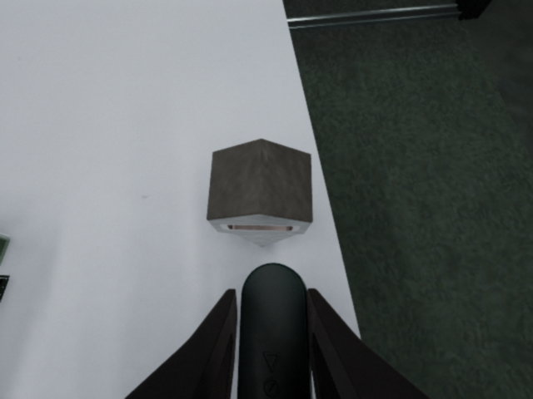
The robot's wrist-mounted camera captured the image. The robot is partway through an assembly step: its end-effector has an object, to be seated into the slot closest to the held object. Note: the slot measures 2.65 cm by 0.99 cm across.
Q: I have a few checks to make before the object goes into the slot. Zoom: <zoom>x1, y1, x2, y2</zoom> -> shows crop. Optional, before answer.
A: <zoom>120, 169, 350, 399</zoom>
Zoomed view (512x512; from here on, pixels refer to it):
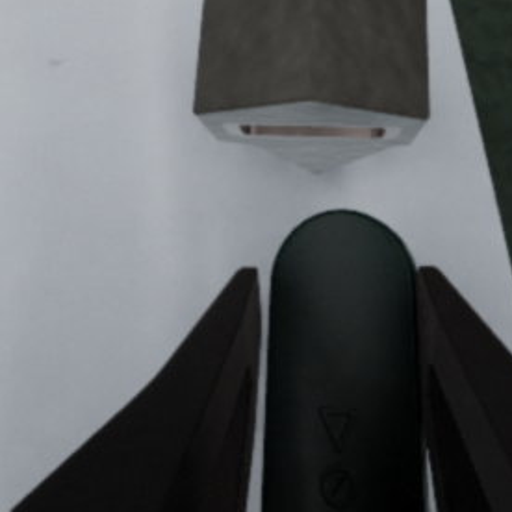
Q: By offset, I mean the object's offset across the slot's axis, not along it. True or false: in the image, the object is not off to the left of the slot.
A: True
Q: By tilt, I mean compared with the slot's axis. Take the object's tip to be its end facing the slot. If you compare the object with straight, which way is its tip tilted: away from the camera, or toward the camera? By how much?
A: Away from the camera, 2 degrees
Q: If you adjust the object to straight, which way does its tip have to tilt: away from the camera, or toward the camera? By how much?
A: Toward the camera, 2 degrees
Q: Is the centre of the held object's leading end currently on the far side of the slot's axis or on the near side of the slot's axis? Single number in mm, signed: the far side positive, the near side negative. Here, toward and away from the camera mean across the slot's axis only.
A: +5
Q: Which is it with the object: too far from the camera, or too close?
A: Too far from the camera, 5 mm.
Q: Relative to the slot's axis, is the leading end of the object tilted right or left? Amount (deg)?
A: 1 deg left
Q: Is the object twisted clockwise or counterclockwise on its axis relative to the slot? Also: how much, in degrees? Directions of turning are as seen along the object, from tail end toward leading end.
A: 15 deg counterclockwise
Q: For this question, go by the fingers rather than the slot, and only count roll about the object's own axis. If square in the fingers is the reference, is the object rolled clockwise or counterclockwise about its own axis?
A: Counterclockwise
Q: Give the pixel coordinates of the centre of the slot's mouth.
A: (312, 131)
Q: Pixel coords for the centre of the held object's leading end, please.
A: (345, 211)
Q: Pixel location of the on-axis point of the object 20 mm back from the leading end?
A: (344, 328)
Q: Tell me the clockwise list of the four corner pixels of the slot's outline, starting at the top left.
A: (236, 124), (387, 127), (382, 138), (244, 135)
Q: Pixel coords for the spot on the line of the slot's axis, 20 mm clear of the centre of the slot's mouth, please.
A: (308, 243)
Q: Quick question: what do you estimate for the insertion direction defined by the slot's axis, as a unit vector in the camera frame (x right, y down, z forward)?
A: [0.02, -0.95, 0.30]
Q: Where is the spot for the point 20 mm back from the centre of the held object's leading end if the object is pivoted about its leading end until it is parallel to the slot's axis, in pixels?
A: (343, 327)
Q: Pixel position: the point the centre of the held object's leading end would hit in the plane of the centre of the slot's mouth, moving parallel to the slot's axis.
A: (346, 137)
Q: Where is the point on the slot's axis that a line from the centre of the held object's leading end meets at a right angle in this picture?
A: (310, 208)
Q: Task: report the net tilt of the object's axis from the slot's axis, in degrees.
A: 2
